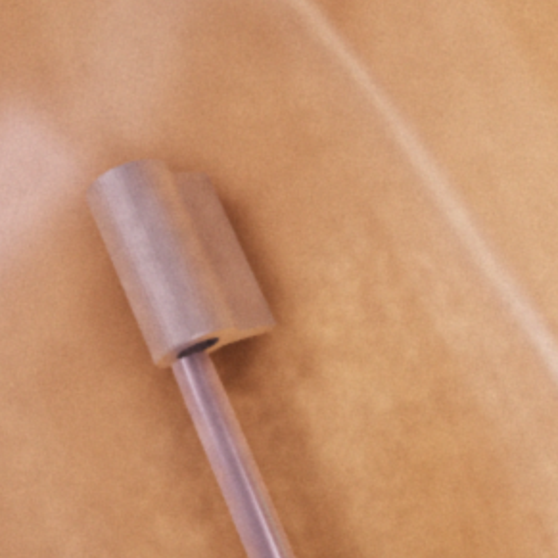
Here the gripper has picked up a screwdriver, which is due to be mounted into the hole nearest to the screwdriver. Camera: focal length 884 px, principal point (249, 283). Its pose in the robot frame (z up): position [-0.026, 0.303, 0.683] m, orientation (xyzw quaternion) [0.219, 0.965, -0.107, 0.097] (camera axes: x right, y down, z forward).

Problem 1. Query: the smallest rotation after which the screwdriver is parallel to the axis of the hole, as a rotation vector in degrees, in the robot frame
[0, 0, 0]
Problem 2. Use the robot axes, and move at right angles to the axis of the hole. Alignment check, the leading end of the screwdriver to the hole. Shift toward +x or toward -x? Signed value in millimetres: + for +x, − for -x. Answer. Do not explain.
-2.5
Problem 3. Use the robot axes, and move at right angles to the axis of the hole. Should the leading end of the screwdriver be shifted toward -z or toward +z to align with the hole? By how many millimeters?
-z, 0.2 mm
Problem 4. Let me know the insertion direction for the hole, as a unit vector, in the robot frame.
[0.00, -1.00, 0.00]
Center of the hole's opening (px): (198, 348)
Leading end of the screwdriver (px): (189, 359)
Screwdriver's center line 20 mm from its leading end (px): (228, 453)
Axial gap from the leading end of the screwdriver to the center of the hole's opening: 1.3 mm
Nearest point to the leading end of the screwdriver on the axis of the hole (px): (200, 354)
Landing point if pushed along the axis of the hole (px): (186, 353)
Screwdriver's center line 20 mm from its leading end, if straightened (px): (229, 452)
